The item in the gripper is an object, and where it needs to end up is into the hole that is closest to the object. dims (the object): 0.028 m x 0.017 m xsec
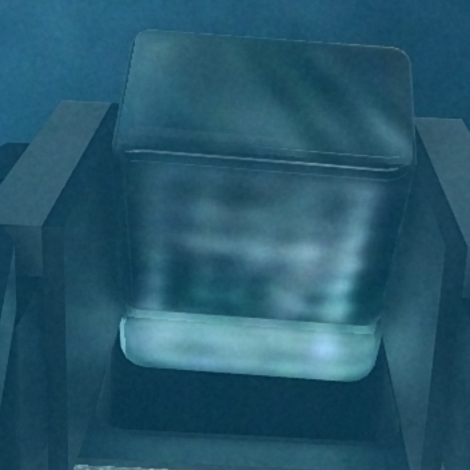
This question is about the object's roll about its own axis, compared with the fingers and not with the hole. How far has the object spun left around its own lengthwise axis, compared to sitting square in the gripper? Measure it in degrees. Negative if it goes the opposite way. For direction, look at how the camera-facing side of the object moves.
1
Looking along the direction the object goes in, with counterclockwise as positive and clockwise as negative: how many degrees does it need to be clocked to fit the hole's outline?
2°
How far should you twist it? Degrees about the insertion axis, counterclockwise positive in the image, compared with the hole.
+2
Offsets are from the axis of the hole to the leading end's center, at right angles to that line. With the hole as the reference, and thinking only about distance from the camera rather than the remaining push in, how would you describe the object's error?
Further from the camera than the target
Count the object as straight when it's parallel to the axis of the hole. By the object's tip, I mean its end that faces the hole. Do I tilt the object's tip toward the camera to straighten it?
Yes.
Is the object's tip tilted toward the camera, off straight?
No.
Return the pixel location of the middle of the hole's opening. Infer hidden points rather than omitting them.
(248, 383)
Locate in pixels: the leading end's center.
(249, 321)
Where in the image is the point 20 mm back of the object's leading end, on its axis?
(259, 207)
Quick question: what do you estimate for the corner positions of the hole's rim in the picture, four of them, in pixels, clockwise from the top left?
(115, 332), (381, 346), (404, 443), (91, 427)
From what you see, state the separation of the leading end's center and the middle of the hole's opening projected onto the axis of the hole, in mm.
5.7
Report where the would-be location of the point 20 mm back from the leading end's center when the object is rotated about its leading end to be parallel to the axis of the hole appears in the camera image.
(260, 154)
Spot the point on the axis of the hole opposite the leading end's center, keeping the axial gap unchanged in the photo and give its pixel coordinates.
(251, 338)
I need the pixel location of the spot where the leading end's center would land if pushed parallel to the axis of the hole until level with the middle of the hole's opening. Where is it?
(247, 365)
